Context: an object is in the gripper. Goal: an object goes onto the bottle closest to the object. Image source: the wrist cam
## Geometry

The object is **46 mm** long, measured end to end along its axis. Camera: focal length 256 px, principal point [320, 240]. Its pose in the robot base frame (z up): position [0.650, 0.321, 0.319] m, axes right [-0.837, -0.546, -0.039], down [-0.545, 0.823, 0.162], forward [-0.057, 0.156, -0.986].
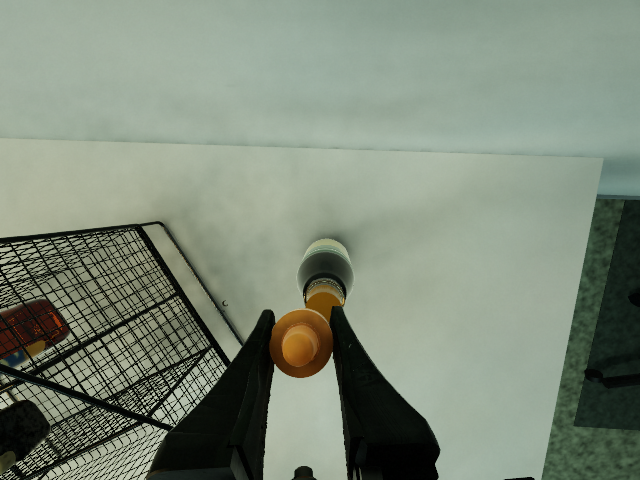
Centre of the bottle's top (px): [323, 309]
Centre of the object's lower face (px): [302, 338]
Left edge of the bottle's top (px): [305, 307]
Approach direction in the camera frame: [0.04, -0.16, 0.99]
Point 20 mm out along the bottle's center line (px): [322, 323]
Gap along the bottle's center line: 41 mm
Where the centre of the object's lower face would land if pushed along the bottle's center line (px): [309, 306]
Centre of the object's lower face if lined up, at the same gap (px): [321, 342]

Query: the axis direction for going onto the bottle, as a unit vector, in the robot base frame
[0.00, 0.00, -1.00]

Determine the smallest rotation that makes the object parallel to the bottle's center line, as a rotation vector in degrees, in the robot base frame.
[-23, -10, 0]

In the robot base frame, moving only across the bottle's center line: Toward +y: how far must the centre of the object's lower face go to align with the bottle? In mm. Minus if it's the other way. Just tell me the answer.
-4

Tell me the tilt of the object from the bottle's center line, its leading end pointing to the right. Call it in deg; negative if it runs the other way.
-1

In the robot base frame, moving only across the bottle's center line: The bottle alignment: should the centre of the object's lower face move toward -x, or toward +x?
-x

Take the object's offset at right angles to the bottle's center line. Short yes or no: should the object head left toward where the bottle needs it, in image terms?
No

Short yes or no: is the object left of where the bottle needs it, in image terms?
Yes

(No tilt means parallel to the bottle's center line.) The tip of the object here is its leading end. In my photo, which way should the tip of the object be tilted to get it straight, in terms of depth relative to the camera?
Toward the camera

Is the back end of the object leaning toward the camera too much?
Yes
